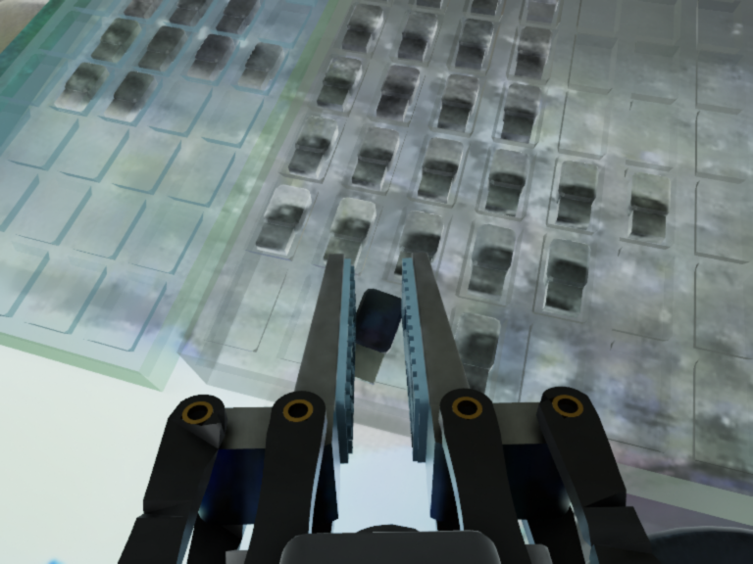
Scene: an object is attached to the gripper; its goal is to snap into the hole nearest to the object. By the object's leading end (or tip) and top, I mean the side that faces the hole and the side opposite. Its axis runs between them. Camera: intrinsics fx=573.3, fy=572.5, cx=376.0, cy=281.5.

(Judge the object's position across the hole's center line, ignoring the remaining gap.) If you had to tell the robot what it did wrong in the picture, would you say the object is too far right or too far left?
I'd say it's too far left.
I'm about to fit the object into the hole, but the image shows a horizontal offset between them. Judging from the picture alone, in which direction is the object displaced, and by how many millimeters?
Left, 7.2 mm.
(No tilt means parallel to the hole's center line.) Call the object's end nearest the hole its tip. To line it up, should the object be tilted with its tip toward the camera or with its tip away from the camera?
Tilt it 13° with its tip toward the camera.
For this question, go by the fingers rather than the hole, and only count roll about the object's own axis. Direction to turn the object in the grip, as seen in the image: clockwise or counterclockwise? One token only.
counterclockwise
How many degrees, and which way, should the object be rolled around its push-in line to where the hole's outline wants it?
6° counterclockwise.
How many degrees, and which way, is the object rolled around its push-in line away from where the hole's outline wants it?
6° clockwise.
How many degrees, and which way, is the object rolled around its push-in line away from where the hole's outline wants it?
6° clockwise.
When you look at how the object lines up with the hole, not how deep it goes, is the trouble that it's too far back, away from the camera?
No
